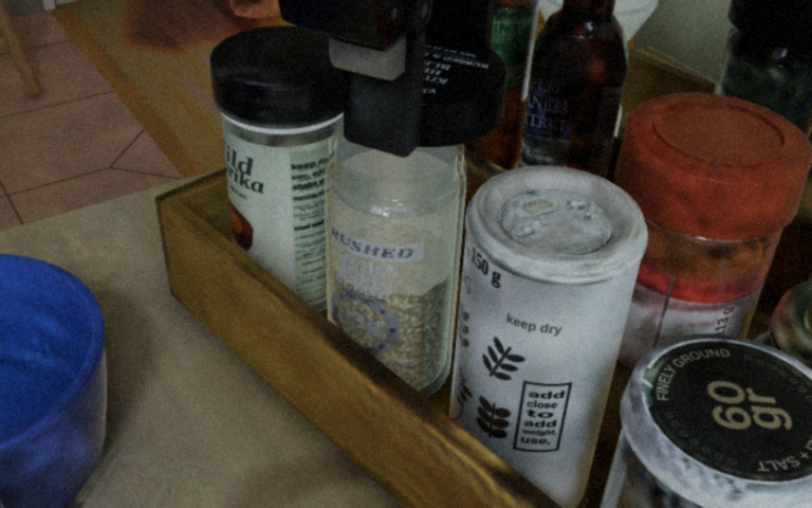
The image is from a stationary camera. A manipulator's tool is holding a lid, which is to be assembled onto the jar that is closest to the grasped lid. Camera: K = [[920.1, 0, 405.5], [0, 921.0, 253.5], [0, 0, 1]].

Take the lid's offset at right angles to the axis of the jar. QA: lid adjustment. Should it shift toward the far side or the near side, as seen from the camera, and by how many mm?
Far side, 3 mm

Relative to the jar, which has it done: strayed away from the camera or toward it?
toward

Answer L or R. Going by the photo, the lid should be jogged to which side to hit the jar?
L
